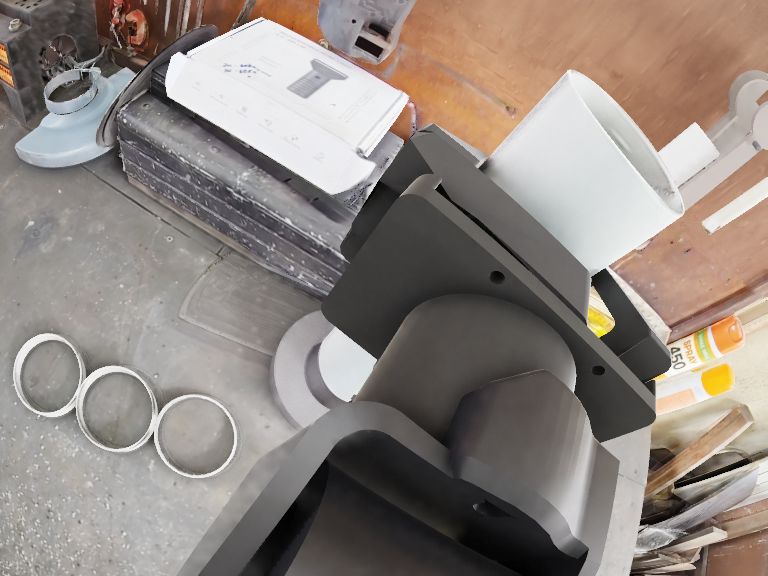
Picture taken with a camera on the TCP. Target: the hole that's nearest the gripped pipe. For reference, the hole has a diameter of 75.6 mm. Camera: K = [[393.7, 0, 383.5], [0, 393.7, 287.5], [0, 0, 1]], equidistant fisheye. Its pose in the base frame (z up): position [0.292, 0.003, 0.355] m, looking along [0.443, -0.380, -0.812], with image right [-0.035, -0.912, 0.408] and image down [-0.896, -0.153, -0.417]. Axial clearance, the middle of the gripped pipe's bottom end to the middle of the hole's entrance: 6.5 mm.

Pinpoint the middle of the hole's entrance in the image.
(343, 372)
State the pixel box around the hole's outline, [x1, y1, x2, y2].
[304, 334, 379, 412]
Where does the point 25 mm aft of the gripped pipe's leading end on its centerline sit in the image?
(365, 356)
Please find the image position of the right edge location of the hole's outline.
(380, 376)
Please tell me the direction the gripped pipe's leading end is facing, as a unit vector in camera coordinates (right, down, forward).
[-0.43, 0.45, 0.79]
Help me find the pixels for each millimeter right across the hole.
1.0
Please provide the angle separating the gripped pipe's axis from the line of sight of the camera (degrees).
27
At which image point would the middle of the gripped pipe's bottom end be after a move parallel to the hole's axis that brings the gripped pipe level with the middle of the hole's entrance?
(352, 366)
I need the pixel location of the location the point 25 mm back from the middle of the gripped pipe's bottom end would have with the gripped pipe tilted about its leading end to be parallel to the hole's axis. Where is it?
(364, 357)
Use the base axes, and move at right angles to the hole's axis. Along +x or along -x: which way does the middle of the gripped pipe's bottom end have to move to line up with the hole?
-x
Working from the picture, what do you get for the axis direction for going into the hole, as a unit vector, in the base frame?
[0.00, 0.00, -1.00]
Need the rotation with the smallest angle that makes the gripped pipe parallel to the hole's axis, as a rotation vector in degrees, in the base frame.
[-1, -2, 0]
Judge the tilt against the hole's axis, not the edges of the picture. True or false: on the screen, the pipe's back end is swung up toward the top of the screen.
True
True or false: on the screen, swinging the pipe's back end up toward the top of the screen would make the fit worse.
True
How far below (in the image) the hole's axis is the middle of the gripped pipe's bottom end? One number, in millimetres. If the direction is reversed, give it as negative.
-7.2
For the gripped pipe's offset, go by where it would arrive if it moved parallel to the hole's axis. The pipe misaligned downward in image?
No
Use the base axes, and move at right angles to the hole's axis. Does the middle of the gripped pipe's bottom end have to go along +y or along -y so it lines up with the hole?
+y
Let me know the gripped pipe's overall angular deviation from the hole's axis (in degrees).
2
